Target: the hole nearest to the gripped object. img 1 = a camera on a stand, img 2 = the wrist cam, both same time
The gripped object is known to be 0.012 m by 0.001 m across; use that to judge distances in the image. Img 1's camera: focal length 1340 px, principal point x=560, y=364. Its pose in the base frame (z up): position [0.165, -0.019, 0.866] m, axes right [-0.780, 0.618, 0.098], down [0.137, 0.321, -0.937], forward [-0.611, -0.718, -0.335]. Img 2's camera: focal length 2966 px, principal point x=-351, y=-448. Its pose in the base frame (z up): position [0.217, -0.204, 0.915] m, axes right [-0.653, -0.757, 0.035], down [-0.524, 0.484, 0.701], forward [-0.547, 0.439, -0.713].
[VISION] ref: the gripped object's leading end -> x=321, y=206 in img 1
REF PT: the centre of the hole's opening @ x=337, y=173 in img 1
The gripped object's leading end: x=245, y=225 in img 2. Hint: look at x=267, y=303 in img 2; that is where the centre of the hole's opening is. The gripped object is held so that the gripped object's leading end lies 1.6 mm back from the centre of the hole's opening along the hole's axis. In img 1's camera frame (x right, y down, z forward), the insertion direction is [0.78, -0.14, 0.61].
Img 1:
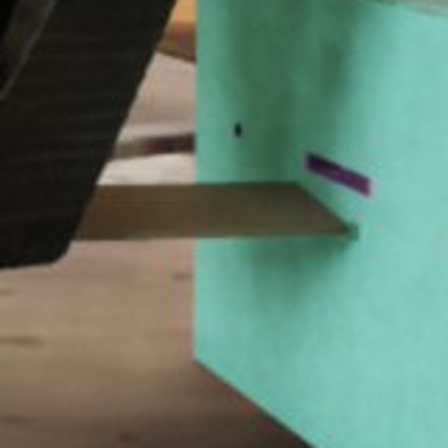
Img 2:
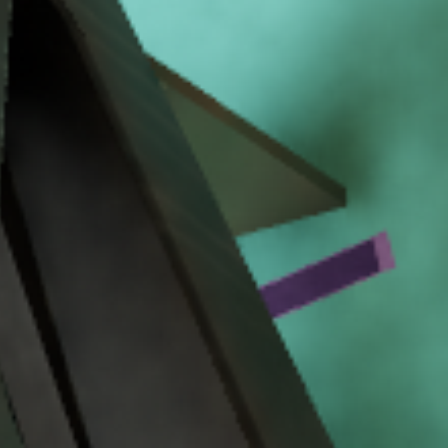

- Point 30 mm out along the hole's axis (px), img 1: x=53, y=190
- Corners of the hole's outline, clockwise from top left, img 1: x=309, y=152, x=369, y=178, x=368, y=196, x=308, y=169
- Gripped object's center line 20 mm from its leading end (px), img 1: x=141, y=212
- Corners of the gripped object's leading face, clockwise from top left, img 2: x=146, y=243, x=347, y=188, x=348, y=207, x=147, y=261
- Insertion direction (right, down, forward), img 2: [0.65, 0.52, 0.55]
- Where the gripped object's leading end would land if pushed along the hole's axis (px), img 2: x=261, y=238
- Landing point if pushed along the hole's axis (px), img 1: x=334, y=206

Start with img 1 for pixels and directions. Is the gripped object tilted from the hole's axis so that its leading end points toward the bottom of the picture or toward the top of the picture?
Down

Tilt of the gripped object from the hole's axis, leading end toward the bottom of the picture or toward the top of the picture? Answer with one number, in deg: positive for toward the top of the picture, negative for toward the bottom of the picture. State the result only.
-2.1

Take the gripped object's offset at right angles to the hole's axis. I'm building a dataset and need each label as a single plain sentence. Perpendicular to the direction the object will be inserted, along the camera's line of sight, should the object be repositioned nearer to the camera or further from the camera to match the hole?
It should be repositioned nearer to the camera.

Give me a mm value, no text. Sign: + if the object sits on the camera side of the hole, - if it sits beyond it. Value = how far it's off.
-1.4

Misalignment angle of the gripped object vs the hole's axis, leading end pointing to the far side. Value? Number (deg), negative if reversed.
1.4

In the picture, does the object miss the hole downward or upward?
It misses downward in the picture.

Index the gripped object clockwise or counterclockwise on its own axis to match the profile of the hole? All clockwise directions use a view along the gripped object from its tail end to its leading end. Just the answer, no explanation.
Counterclockwise

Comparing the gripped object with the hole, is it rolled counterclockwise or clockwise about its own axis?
Clockwise

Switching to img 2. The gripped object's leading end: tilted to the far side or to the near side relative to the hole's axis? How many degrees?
Far side, 1.5°
